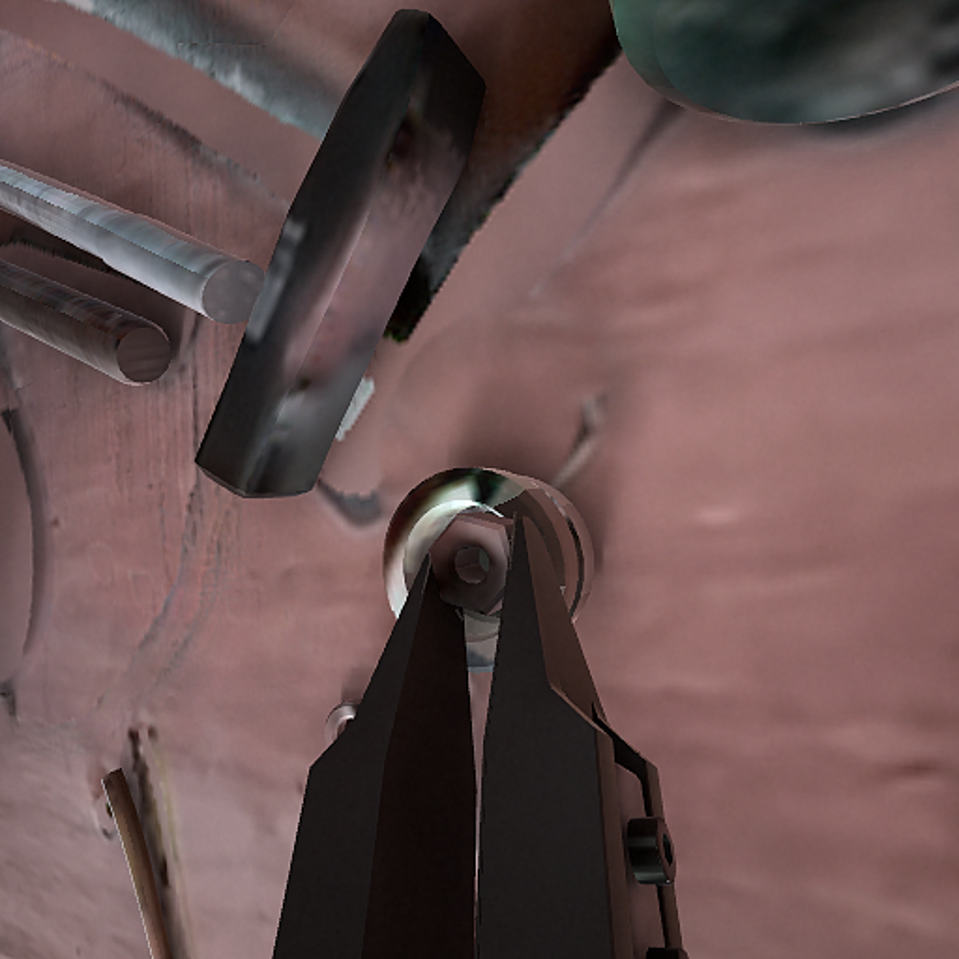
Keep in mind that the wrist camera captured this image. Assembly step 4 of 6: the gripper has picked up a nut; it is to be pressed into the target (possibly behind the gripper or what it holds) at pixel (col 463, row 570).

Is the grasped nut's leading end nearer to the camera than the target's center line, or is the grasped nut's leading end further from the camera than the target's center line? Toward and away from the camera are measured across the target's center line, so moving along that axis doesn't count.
nearer
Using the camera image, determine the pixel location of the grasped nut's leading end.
(496, 557)
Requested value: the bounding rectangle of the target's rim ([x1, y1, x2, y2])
[405, 501, 527, 639]
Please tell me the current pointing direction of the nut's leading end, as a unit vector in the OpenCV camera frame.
[0.44, 0.02, 0.90]
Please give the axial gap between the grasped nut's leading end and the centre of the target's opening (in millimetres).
5.4 mm
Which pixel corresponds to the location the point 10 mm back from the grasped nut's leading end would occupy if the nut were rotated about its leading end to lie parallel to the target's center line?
(469, 565)
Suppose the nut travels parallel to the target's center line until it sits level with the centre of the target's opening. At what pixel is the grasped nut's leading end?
(509, 553)
